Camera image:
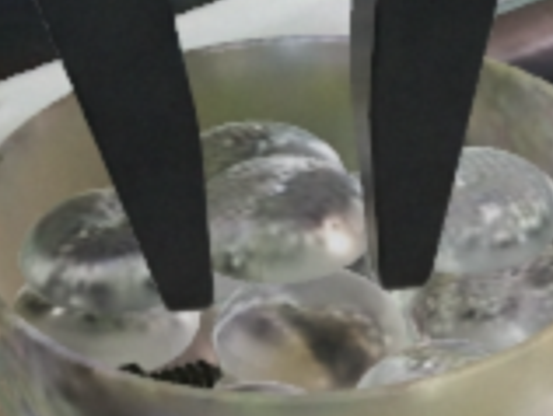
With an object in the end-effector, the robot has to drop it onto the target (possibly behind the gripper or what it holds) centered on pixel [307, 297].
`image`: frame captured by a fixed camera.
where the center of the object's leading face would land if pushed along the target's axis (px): (283, 276)

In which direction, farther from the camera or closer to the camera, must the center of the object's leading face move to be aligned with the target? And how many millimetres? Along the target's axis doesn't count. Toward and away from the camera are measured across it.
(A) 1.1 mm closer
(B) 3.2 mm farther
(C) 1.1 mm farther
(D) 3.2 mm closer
D

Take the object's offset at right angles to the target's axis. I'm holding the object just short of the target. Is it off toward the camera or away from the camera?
It's off away from the camera.

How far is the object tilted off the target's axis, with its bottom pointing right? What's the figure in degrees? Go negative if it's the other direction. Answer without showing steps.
1

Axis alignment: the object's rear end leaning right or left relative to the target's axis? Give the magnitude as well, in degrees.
left, 1°

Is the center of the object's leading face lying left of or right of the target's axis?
left

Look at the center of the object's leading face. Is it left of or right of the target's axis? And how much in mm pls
left, 1.8 mm
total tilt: 1°
